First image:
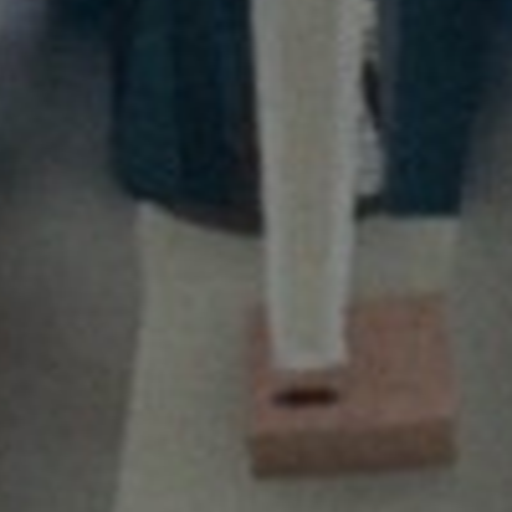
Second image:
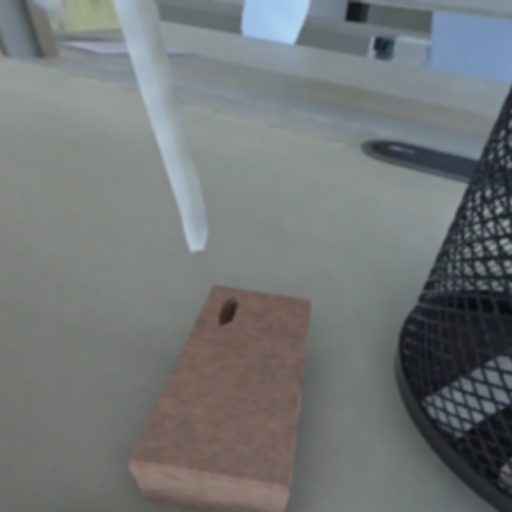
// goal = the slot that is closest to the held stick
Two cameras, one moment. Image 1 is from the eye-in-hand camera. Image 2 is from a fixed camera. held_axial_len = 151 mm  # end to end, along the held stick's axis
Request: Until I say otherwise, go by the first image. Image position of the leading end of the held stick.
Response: (308, 363)

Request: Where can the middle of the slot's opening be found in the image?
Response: (305, 397)

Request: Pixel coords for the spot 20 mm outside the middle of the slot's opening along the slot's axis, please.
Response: (297, 332)

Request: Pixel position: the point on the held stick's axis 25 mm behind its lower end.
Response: (309, 294)

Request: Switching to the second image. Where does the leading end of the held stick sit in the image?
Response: (202, 241)

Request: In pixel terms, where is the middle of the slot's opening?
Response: (228, 310)

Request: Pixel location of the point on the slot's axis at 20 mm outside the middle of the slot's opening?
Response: (226, 233)

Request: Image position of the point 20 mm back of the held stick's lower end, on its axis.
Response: (169, 125)

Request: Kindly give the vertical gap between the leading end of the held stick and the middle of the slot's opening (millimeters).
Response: 18 mm

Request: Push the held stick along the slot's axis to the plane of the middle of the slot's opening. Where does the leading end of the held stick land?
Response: (208, 311)

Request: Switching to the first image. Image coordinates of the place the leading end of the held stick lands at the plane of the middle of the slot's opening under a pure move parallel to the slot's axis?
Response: (315, 421)

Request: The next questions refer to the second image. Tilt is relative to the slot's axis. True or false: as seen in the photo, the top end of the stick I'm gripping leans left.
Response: True

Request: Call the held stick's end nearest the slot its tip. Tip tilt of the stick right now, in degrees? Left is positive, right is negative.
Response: -10°

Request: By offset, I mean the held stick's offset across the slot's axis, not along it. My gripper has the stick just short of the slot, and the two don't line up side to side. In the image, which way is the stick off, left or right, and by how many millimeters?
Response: Left, 5 mm

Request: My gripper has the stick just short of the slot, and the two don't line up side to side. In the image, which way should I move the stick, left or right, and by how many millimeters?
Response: Right, 5 mm
